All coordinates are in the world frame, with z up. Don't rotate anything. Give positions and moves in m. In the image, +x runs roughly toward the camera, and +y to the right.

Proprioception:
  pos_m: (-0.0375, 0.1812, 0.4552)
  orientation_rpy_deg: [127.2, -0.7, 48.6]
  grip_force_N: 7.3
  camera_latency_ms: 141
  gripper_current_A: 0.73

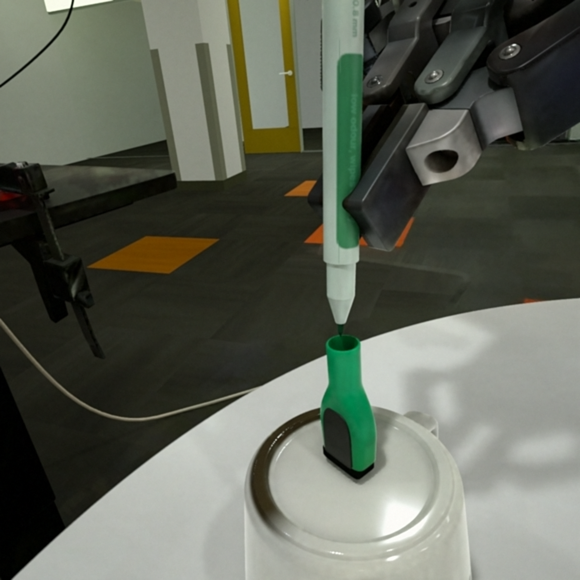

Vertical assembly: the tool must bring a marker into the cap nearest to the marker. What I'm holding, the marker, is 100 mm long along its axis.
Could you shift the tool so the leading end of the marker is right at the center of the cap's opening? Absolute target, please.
(-0.0370, 0.1820, 0.4533)

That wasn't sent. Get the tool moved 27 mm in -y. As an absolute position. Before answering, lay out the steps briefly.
Now at (-0.0375, 0.1812, 0.4552)
Move by (0.0000, -0.0270, 0.0000)
x: -0.0375 + 0.0000 = -0.0375
y: 0.1812 - 0.0270 = 0.1542
z: 0.4552 + 0.0000 = 0.4552
Final answer: (-0.0375, 0.1542, 0.4552)
